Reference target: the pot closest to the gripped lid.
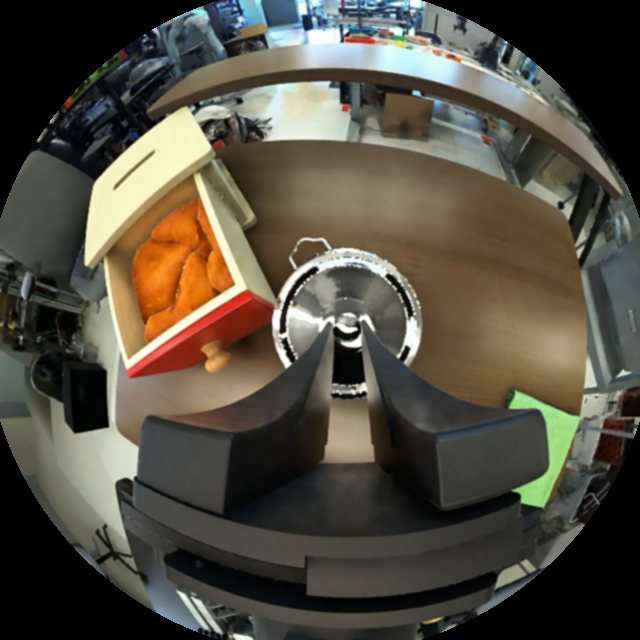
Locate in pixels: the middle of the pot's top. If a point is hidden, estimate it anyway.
x=343, y=307
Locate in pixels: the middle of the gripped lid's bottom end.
x=347, y=326
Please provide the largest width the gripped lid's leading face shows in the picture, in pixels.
127 px
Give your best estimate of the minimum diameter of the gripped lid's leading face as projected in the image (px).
126 px
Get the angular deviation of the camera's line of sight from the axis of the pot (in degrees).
13°
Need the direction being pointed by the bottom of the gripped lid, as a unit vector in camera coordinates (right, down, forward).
[0.13, -0.05, 0.99]
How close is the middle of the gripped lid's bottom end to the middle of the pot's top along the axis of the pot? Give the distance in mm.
Can't tell exactly from nearly end-on: about 17 to 36 mm. A side view would settle it.
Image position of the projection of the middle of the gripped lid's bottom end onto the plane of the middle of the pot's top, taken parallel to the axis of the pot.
x=346, y=331
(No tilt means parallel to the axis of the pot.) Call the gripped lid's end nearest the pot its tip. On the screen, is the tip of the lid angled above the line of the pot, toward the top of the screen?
Yes
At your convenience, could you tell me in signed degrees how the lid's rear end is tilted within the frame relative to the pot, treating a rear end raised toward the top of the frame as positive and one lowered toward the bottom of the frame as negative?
-13°
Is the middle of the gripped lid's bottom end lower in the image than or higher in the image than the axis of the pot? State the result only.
lower
